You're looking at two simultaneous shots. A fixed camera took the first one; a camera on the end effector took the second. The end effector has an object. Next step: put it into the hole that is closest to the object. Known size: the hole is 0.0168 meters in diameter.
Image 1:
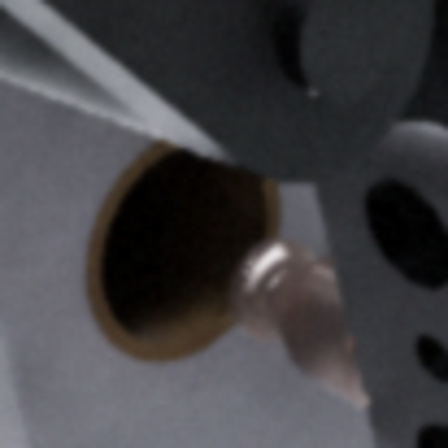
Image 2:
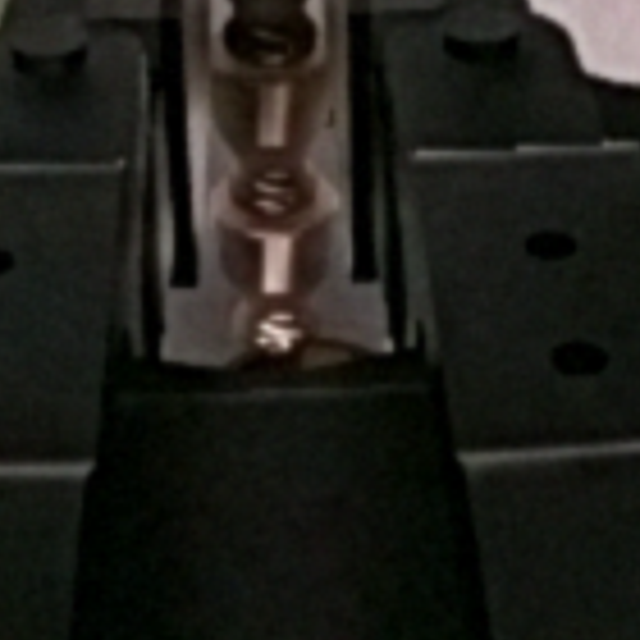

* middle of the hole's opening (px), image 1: x=187, y=244
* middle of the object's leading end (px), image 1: x=264, y=285
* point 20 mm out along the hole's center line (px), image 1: x=364, y=324
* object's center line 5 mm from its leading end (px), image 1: x=306, y=302
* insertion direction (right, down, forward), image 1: [-0.77, -0.27, 0.58]
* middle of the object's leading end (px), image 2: x=278, y=331
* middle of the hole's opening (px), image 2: x=307, y=396
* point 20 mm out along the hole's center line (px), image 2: x=299, y=222
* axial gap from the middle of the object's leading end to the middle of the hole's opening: 5.5 mm
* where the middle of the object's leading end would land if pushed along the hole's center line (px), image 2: x=280, y=377
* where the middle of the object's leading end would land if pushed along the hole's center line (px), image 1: x=219, y=265
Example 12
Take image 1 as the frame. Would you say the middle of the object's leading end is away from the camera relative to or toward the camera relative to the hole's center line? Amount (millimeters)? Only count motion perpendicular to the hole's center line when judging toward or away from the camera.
4.2 mm away
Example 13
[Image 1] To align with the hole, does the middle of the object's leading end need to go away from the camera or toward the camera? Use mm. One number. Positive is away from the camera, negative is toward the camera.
-4.2
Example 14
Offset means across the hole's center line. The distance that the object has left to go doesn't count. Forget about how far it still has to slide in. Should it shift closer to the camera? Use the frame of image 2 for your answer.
Yes
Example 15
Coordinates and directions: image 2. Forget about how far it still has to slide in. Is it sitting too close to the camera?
No
